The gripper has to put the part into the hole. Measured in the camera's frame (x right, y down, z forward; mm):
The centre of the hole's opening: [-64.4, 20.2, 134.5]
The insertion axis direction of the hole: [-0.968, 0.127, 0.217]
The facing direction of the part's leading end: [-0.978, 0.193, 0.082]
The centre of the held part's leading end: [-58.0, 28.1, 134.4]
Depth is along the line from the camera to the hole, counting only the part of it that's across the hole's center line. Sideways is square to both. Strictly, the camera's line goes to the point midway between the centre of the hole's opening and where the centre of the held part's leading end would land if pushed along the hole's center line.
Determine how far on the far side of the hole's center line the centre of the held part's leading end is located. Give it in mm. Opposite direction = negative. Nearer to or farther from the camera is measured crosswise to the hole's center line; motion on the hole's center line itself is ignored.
2.2
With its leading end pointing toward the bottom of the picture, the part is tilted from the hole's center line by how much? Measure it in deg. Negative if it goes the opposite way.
5
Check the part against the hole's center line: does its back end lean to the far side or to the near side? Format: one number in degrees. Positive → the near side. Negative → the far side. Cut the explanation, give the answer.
-7
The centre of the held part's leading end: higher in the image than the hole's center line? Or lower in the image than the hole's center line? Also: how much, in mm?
8.4 mm lower
